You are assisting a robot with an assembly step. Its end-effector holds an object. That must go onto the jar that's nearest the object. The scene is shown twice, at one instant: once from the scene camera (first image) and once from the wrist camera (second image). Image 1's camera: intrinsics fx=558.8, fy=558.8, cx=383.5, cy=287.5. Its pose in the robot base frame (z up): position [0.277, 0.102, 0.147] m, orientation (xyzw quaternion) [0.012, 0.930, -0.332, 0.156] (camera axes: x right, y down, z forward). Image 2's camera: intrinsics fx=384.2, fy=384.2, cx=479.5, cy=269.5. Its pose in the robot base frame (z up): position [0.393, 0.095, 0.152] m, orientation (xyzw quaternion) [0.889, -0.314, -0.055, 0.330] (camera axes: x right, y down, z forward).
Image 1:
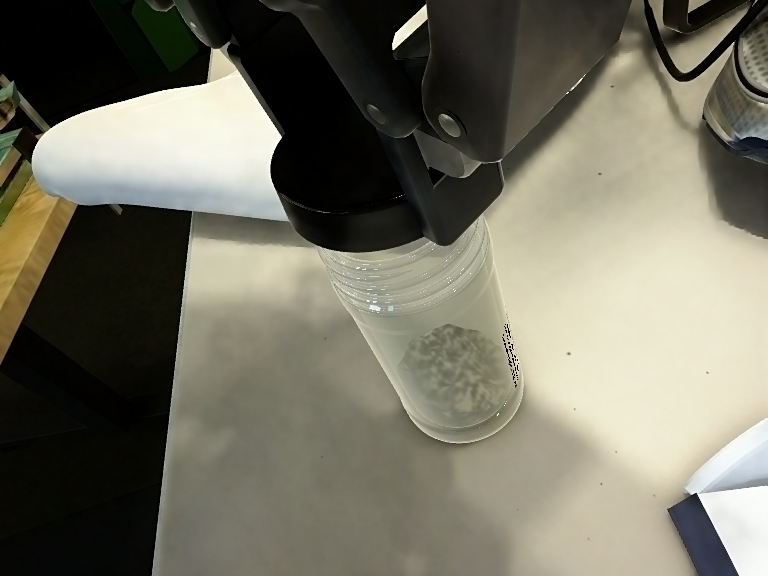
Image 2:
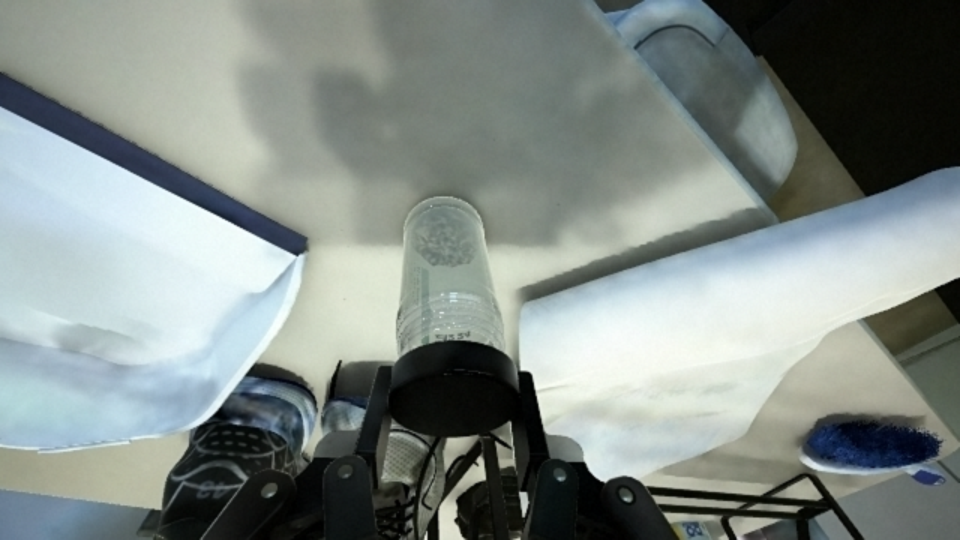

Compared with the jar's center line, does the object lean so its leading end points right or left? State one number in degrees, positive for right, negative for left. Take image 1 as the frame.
-5
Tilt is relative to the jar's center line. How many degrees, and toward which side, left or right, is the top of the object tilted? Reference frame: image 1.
5 degrees, right
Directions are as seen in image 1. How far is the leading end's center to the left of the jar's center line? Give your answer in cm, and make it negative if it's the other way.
0.02
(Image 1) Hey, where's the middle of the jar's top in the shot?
(389, 206)
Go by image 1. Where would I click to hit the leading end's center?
(379, 182)
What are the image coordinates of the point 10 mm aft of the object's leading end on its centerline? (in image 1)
(370, 150)
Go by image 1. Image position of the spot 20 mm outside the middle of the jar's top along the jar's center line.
(365, 146)
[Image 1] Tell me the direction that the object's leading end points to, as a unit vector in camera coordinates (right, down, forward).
[0.21, 0.64, 0.74]
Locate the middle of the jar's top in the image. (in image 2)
(452, 361)
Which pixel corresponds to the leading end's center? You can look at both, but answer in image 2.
(454, 378)
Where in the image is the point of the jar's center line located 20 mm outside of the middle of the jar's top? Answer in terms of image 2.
(455, 404)
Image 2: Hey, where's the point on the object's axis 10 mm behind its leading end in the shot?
(454, 401)
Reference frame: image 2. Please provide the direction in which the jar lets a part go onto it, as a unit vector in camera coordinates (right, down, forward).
[-0.11, -0.62, 0.78]
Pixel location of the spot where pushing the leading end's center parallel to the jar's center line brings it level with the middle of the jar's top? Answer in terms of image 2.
(453, 360)
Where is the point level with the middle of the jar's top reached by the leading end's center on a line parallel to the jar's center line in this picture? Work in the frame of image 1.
(388, 206)
